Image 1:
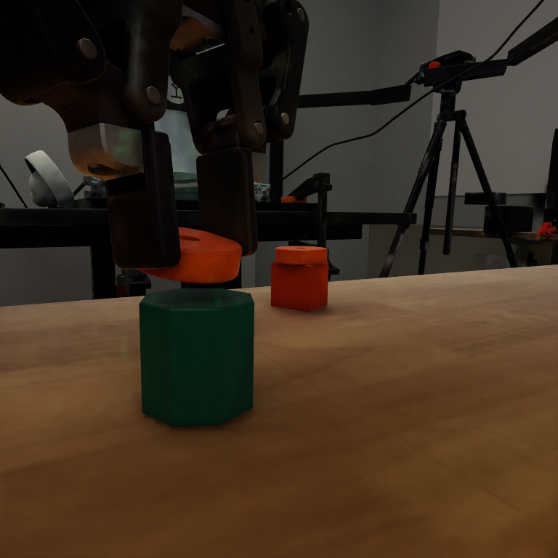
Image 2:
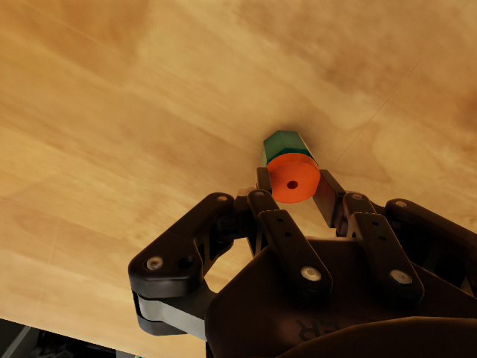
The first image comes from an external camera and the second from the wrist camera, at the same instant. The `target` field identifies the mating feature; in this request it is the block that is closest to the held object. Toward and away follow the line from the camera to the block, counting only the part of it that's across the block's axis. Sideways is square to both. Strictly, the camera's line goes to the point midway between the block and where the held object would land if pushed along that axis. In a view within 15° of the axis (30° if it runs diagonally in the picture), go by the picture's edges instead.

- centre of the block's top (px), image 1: (198, 297)
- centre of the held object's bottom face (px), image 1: (184, 266)
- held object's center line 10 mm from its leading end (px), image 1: (188, 237)
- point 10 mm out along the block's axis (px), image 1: (197, 268)
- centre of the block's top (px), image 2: (290, 172)
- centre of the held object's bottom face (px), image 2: (290, 174)
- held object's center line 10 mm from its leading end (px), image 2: (292, 184)
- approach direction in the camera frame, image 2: [0.01, -0.50, 0.87]
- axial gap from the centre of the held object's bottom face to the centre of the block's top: 10.4 mm
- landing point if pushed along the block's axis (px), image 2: (288, 167)
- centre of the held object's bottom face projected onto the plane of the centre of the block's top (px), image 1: (184, 296)

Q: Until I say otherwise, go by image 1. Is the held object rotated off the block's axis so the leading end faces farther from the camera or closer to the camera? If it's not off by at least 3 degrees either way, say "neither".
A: farther

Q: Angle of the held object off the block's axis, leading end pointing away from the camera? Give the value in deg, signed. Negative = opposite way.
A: +8

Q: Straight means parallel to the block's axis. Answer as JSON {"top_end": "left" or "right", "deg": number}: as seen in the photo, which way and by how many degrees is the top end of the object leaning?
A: {"top_end": "right", "deg": 8}

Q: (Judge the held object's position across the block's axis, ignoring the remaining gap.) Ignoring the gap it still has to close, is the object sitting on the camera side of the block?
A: No

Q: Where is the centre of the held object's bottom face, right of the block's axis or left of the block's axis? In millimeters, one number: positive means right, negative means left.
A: -4.6

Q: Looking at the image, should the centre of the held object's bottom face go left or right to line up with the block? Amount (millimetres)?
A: 4.6 mm right

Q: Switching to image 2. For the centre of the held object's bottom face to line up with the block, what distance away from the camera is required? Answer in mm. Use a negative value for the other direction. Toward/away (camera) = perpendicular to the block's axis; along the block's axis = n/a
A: +4.7

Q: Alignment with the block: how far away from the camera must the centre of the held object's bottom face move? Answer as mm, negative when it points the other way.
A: +4.7
